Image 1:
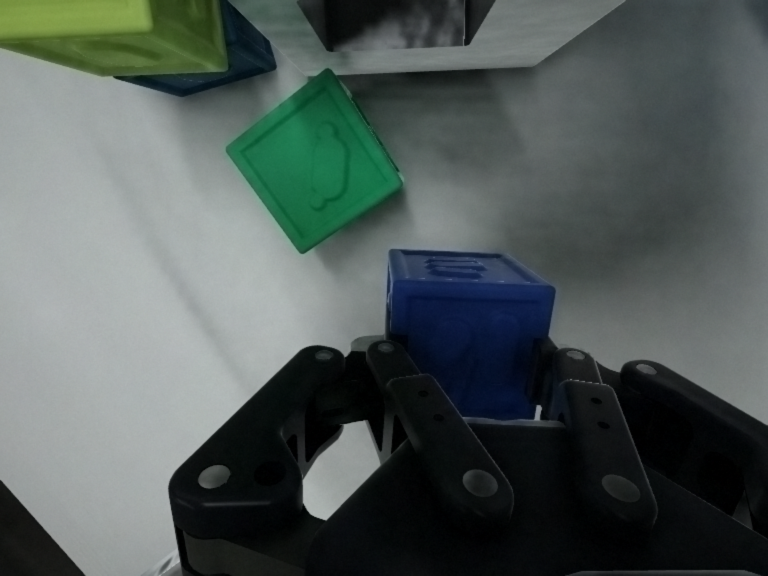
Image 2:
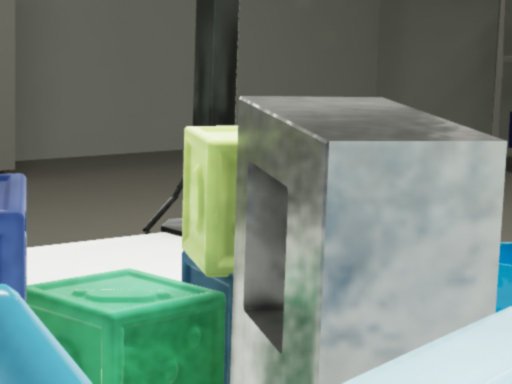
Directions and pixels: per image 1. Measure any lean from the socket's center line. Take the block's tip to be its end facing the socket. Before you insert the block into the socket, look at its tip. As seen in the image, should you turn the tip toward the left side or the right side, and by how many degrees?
The left side, 4.6 degrees

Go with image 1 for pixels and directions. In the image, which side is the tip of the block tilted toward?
Right

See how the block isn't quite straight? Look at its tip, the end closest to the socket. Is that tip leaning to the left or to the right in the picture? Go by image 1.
Right

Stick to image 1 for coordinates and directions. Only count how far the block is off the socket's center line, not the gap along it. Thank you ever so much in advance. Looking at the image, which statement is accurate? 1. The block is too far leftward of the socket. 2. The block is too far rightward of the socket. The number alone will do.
2
